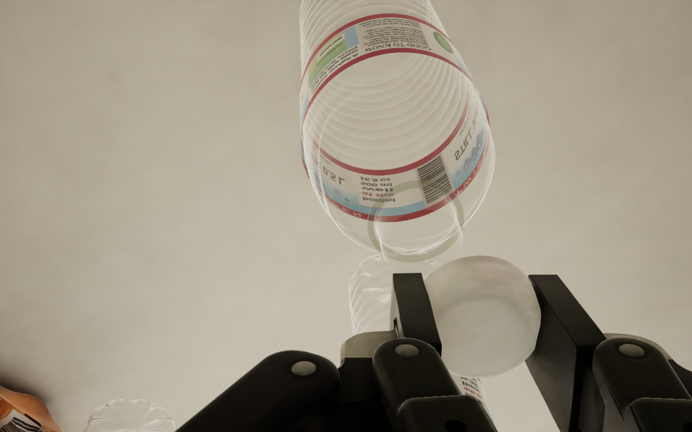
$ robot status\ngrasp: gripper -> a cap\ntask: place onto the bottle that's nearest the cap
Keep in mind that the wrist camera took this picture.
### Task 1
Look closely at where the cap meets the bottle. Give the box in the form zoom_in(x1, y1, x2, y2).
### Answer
zoom_in(370, 162, 640, 432)
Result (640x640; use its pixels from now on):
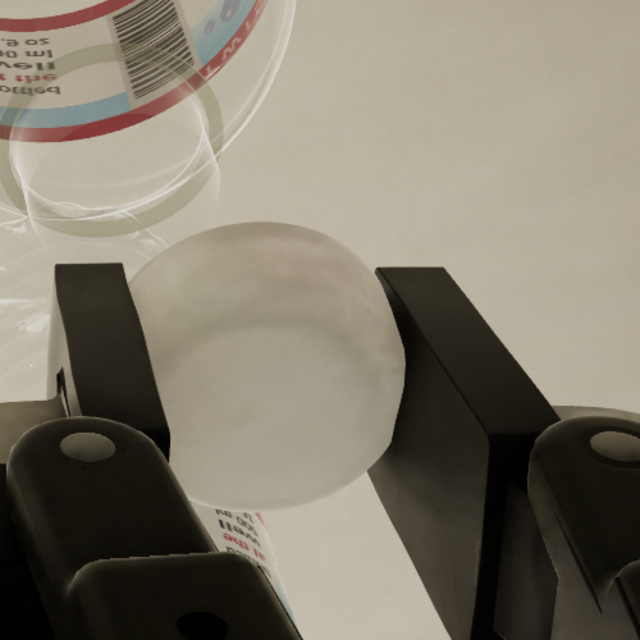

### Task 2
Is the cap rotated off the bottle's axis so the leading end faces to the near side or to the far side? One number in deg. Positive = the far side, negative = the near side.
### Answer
5

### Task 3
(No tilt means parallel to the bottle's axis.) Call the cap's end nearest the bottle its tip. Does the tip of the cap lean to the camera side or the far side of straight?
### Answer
It leans to the far side, by 5°.

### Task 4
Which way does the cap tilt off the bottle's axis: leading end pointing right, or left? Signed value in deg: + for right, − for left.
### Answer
3

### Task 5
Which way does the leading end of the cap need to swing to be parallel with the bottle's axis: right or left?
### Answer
Left

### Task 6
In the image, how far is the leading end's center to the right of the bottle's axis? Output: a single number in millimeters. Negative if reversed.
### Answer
7.7

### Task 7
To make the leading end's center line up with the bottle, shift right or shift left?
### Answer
Left

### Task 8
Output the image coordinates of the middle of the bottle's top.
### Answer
x=124, y=195

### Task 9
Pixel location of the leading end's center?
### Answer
x=246, y=336

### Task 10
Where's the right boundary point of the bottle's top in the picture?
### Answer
x=218, y=165

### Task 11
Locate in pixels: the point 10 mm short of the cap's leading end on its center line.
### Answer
x=263, y=401

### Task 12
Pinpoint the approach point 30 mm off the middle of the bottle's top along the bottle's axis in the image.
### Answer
x=176, y=372

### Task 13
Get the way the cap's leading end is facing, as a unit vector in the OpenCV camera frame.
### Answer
[-0.01, -0.51, 0.86]

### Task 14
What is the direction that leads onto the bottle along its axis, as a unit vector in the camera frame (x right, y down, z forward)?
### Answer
[-0.08, -0.56, 0.83]

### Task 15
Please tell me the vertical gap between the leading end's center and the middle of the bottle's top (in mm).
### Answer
28.0 mm

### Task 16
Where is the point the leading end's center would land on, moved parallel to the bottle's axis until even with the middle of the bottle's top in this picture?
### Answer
x=188, y=175

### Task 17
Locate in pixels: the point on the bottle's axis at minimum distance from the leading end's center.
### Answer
x=172, y=358
